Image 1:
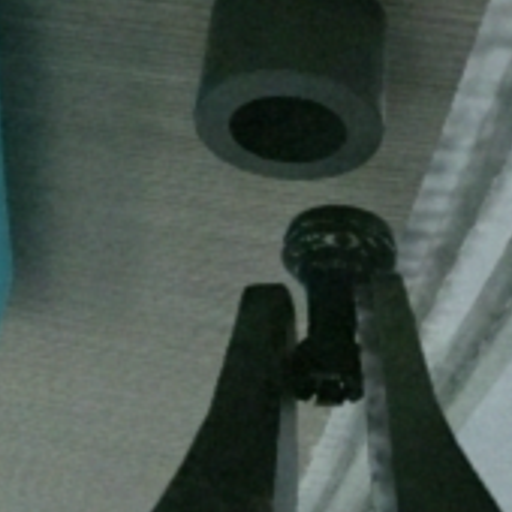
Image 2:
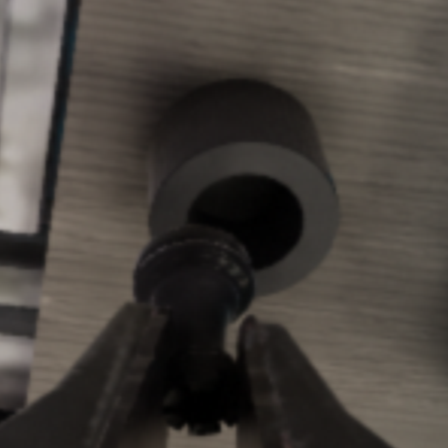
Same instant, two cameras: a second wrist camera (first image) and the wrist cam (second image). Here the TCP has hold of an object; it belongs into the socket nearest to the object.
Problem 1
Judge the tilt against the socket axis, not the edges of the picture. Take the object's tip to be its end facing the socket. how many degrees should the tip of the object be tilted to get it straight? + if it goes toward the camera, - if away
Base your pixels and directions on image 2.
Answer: -6°
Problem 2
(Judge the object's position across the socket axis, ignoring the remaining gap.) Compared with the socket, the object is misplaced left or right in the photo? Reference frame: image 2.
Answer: Left
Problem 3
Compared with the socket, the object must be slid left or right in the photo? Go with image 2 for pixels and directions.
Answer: Right
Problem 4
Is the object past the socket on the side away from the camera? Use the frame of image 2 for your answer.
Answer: No
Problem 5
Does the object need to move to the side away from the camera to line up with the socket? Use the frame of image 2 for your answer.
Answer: Yes
